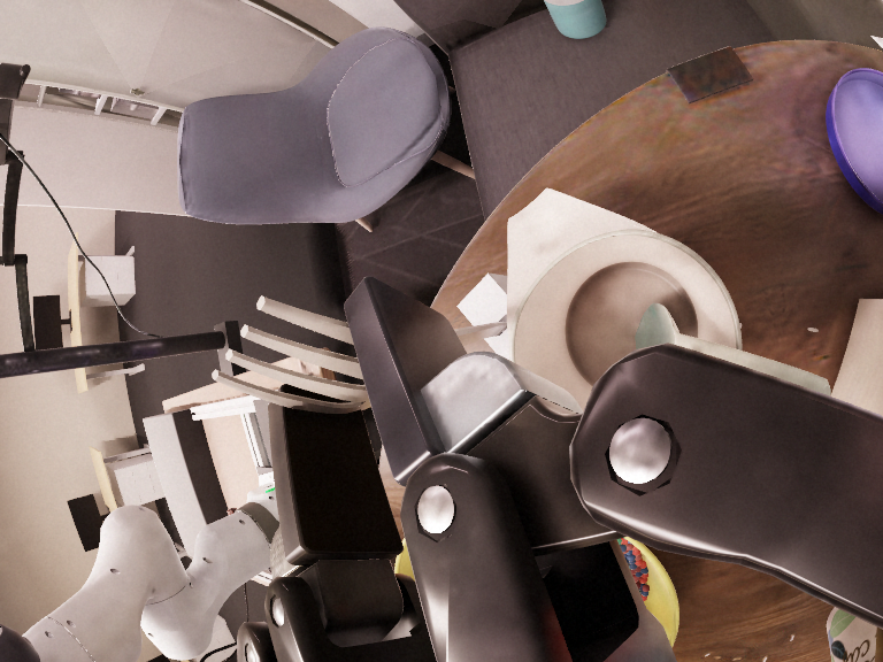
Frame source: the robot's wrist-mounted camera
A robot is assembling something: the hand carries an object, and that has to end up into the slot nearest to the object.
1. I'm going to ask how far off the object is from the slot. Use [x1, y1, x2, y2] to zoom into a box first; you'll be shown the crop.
[430, 270, 550, 390]
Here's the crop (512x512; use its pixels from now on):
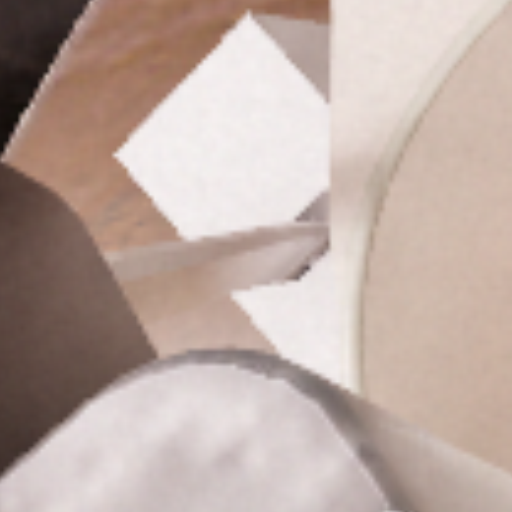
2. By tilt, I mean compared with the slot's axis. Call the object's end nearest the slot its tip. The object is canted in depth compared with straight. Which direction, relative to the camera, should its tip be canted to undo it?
Toward the camera
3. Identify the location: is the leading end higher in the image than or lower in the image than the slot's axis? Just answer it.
Lower
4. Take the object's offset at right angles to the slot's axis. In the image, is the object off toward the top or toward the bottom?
Bottom
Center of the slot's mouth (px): (310, 236)
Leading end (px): (303, 253)
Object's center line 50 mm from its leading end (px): (181, 286)
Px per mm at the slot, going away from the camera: 7.7
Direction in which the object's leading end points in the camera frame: [0.37, -0.07, 0.93]
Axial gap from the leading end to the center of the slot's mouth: 3 mm
